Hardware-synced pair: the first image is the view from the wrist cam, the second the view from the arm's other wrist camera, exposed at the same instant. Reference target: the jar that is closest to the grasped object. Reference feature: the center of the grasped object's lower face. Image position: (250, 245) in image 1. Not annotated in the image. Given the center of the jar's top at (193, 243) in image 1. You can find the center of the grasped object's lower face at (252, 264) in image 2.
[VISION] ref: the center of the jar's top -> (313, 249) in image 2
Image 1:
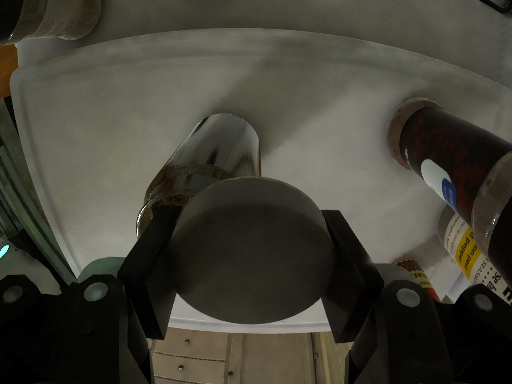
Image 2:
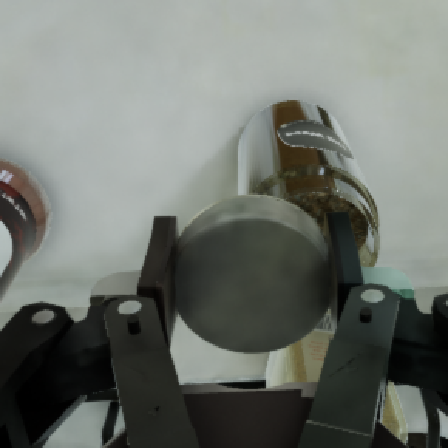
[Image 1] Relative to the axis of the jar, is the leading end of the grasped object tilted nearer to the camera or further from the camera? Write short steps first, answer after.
If it were straight, the grasped object would be seen about 42° from end-on
It's seen about 40° from end-on
Its back end leans 42 - 40 = 2° nearer to the camera, so its leading end points further from the camera
Answer: further
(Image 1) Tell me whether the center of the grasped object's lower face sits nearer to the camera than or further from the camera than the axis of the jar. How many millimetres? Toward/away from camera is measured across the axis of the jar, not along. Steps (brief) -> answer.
Image 1: leading end at (250, 245), jar at (193, 243)
Image 2: leading end at (252, 264), jar at (313, 249)
Let g be the gap along the axis, d the offset away from image 1's camera, and s the offset to the right in image 1
s ≈ 17.3 mm
In image 1 it looks -4.2 mm out along the axis: 0.69 g + 0.72 d - 0.11 s = -4.2
In image 2 it looks 0.6 mm out along the axis: 0.47 g - 0.83 d - 0.3 s = 0.6
Solving: g = 2.5 mm, d = -5.6 mm
Answer: nearer, 5.6 mm
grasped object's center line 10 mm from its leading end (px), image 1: (251, 269)
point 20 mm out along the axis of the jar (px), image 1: (179, 294)
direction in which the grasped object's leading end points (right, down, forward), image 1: [-0.02, -0.47, 0.88]
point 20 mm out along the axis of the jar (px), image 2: (320, 283)
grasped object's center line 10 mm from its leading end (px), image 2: (252, 282)
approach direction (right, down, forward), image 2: [-0.03, -0.42, 0.91]
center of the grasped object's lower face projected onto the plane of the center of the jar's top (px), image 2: (252, 260)
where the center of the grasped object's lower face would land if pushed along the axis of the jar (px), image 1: (251, 240)
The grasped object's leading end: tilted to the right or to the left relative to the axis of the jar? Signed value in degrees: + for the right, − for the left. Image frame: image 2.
2
